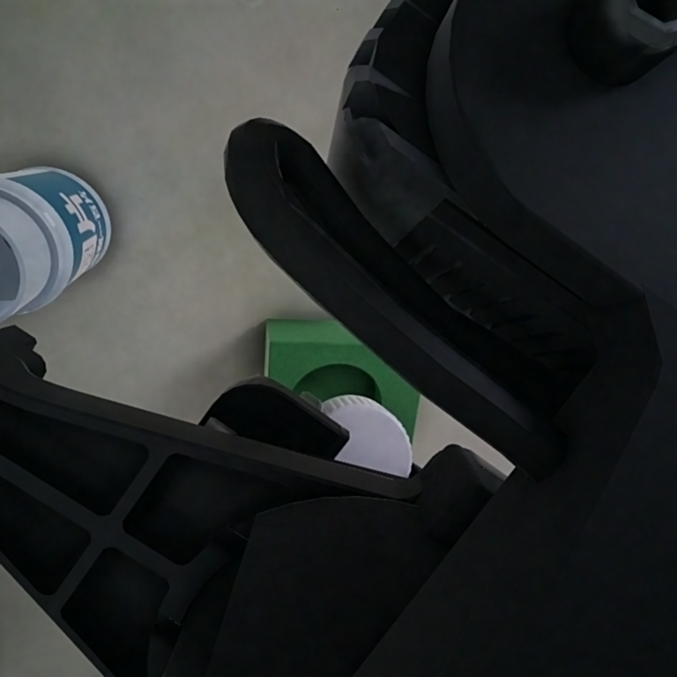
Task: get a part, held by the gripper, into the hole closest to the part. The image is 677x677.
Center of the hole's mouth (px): (335, 407)
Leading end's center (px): (348, 446)
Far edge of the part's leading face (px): (365, 493)
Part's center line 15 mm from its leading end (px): (355, 457)
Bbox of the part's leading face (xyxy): [296, 394, 398, 497]
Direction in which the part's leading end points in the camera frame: [-0.14, -0.03, 0.99]
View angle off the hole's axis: 31°
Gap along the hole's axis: 26.7 mm
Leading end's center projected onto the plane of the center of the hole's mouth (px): (335, 408)
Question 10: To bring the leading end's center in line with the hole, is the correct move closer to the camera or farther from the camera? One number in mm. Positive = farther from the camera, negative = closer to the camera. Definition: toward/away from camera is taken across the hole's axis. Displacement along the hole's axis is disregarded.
-0.4
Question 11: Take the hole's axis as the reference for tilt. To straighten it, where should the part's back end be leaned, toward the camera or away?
It should be leaned away from the camera.
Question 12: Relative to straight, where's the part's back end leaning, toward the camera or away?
It's leaning toward the camera.
